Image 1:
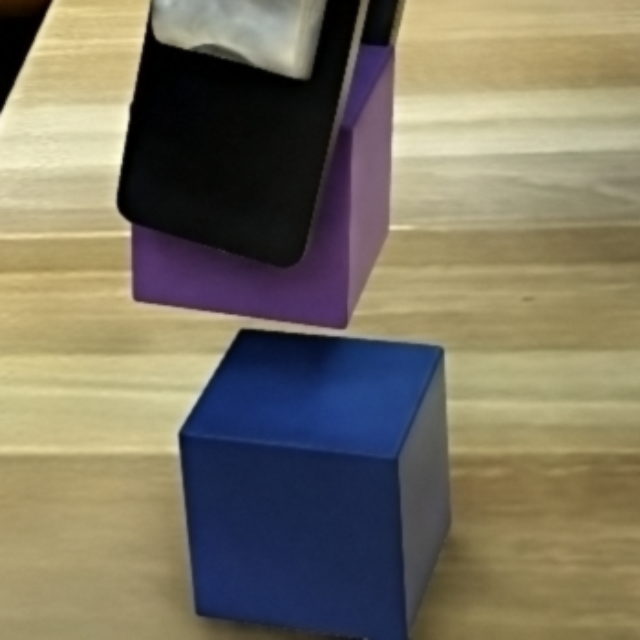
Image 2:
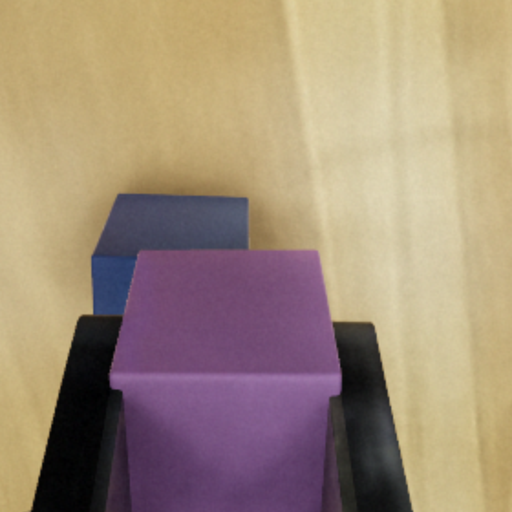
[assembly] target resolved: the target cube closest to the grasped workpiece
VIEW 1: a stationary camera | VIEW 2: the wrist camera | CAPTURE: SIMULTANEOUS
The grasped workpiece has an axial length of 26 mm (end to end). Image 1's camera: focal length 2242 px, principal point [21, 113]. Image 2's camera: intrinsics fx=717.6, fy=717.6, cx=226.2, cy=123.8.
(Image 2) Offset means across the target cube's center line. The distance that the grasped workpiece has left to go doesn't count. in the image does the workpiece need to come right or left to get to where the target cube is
left

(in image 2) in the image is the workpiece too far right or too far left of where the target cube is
too far right

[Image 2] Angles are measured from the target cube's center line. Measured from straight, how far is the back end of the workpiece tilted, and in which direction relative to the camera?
4°, away from the camera

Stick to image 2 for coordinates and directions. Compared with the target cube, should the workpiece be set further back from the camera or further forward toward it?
Further back

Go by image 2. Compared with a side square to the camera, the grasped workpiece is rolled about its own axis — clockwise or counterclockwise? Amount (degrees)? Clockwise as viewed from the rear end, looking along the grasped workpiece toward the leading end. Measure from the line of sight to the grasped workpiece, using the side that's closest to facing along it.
2 deg counterclockwise

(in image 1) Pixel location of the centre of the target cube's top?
[313, 386]

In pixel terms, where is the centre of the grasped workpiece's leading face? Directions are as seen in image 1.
[263, 267]

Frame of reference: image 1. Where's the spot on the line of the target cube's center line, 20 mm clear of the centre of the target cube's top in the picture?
[303, 233]

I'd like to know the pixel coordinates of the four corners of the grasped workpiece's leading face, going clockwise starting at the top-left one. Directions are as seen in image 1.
[189, 209], [389, 234], [346, 332], [130, 303]

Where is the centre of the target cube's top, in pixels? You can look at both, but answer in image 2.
[169, 327]

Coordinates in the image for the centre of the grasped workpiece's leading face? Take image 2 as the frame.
[229, 321]

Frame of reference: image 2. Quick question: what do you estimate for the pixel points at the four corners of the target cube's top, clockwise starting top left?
[89, 255], [250, 261], [245, 395], [94, 390]

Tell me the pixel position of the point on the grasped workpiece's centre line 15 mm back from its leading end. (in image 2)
[228, 396]

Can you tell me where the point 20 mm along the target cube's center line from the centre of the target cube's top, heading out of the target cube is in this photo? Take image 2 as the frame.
[155, 412]

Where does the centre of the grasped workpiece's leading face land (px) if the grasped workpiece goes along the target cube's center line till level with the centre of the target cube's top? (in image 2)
[231, 286]

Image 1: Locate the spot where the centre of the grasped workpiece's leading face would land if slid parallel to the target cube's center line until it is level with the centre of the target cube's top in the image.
[269, 340]
